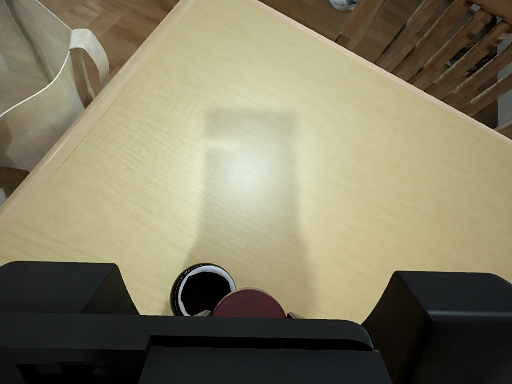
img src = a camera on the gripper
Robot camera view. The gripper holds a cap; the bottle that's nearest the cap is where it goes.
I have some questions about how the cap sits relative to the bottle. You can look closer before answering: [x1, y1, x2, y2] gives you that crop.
[110, 214, 280, 384]
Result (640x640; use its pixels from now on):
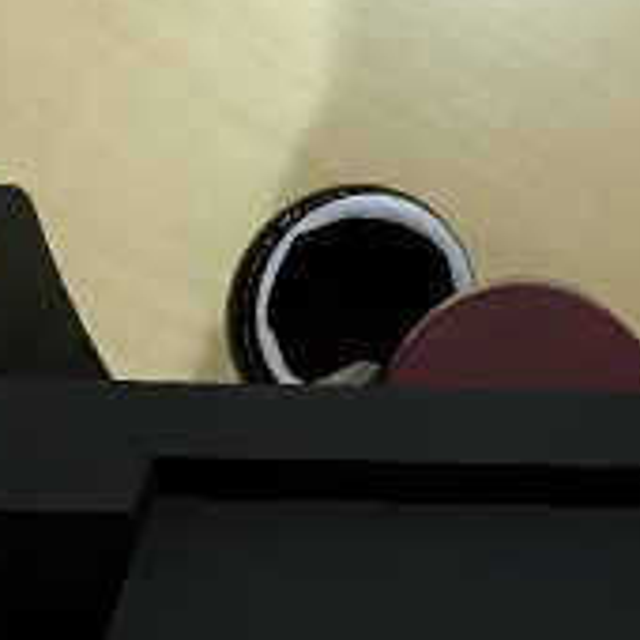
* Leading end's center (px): [522, 428]
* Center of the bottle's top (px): [368, 304]
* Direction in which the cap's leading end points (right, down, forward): [-0.03, 0.25, 0.97]
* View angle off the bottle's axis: 6.3°
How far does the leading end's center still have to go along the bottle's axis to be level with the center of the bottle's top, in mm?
Hard to tell from nearly end-on: probably 19 to 40 mm. A look from the side would settle it.
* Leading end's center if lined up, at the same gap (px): [393, 294]
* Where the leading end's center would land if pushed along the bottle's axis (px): [477, 417]
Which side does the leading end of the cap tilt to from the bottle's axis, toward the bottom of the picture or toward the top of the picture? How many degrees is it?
Unclear from this view: somewhere between 19.0° up and 14.0° down. I'd look again from closer, or from another side.
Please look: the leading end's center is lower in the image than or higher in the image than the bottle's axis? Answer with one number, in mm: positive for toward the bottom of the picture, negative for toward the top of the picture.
17
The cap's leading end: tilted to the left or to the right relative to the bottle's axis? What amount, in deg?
Can't tell exactly from this view: probably between 9.0° left and 23.0° right. A closer look or another angle would help.
